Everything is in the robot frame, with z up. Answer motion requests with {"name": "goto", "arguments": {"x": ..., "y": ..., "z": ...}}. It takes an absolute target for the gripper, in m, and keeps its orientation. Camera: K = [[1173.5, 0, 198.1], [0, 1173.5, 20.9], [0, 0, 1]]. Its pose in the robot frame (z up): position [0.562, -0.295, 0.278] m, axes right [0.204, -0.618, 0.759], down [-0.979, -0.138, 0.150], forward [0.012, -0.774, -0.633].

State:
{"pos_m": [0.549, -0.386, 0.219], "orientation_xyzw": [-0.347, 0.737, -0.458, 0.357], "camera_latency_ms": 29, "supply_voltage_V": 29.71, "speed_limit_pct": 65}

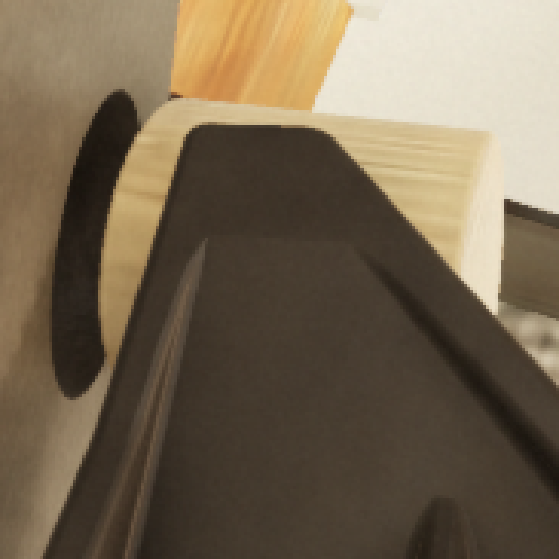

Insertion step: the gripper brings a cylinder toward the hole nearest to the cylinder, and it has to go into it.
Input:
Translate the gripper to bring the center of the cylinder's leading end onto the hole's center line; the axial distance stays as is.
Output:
{"name": "goto", "arguments": {"x": 0.549, "y": -0.384, "z": 0.220}}
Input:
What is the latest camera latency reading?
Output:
29 ms
